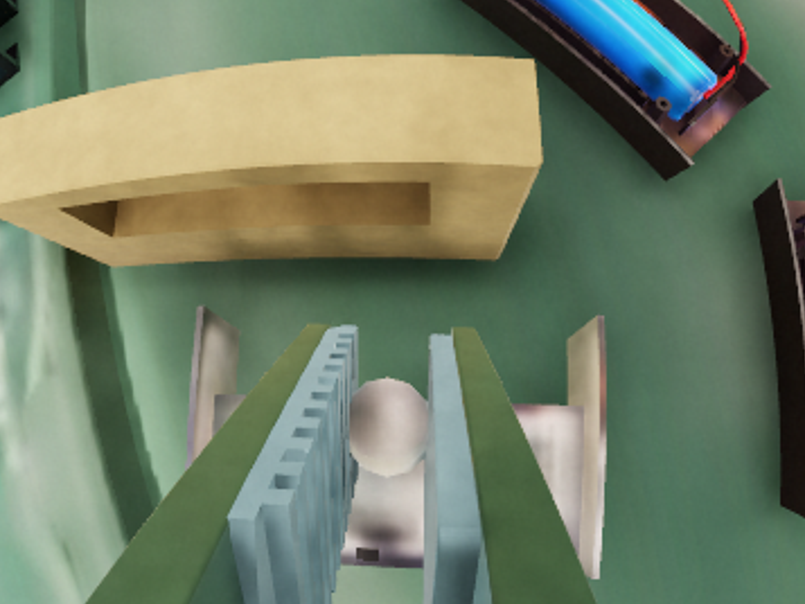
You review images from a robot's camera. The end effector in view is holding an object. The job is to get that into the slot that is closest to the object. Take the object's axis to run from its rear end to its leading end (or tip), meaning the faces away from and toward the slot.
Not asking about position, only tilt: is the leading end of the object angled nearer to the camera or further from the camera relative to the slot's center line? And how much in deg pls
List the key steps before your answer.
Leading end at (399,321)
30 mm back along its center line: (393,488)
If it were straight, that would be at (394,487)
The difference has a component of 3.0 px nearer to the camera
At about 1.2 px/mm, that's 3.0 / 1.2 = 2.5 mm
Its rear end leans asin(2.5 / 30) = 5° that way, so its leading end points further from the camera
Final answer: 5° further
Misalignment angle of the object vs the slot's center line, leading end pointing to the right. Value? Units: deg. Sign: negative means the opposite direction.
+1
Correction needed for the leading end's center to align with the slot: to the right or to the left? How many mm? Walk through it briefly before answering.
Leading end at (399,321), slot at (240,209)
Gap along the axis ≈ 20.8 mm
Pushed straight in, it lands at (402,212)
Its miss has a component of 163.5 px to the right
Scale that way ≈ 5.35 px/mm
Offset = 163.5 / 5.35 = 30.6 mm
Final answer: 30.6 mm left
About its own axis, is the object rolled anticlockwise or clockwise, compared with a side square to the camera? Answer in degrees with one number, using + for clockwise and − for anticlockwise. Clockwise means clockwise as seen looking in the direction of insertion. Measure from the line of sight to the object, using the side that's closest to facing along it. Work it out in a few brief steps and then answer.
Across its leading end, its midline runs from (217,319) to (587,328)
Square to the camera, that would run from (215,317) to (584,330)
So it's rolled about 3° anticlockwise
Final answer: -3
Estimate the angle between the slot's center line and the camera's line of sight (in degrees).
70
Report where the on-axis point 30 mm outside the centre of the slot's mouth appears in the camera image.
(229,367)
